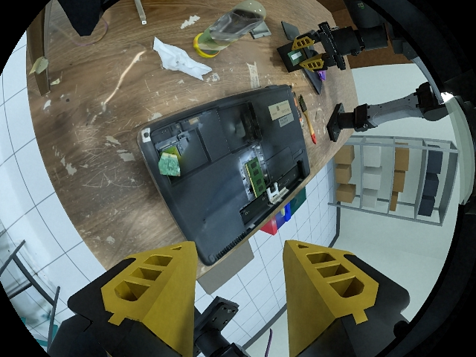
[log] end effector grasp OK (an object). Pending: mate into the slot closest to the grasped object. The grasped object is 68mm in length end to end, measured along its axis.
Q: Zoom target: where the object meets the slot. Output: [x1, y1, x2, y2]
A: [230, 0, 330, 100]
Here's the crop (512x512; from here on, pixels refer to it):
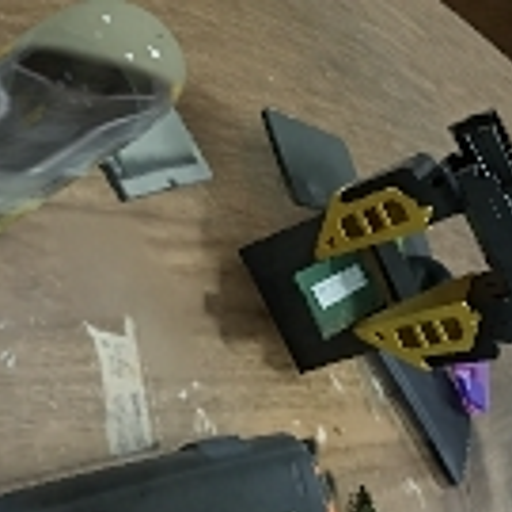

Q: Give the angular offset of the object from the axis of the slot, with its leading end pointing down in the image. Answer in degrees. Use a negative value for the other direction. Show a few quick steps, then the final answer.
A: Leading end at (370, 274)
50 mm back along its center line: (327, 297)
If it were straight, that would be at (330, 294)
The difference has a component of 3.7 px down in the image
At about 2.08 px/mm, that's 3.7 / 2.08 = 1.8 mm
Its tail end leans asin(1.8 / 50) = 2° that way, so its leading end points up in the image
Answer: -2

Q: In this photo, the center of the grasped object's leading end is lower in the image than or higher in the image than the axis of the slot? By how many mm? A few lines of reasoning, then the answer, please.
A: Leading end at (370, 274), slot at (375, 273)
Gap along the axis ≈ 2.0 mm
Pushed straight in, it lands at (372, 273)
Its miss has a component of 1.6 px down in the image
Scale that way ≈ 1.9 px/mm
Offset = 1.6 / 1.9 = 0.8 mm
Answer: Lower, 0.8 mm

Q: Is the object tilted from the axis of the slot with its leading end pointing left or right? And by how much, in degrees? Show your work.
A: Leading end at (370, 274)
50 mm back along its center line: (327, 297)
If it were straight, that would be at (330, 294)
The difference has a component of 2.3 px left
At about 2.25 px/mm, that's 2.3 / 2.25 = 1.0 mm
Its tail end leans asin(1.0 / 50) = 1° that way, so its leading end points right
Answer: Right, 1°

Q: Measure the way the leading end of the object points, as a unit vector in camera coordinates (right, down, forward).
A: [0.62, -0.69, 0.37]

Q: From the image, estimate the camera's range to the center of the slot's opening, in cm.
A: 46.6 cm

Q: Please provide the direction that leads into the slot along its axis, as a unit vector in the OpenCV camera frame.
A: [0.61, -0.68, 0.41]

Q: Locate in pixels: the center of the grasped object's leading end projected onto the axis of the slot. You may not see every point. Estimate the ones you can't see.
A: (373, 274)
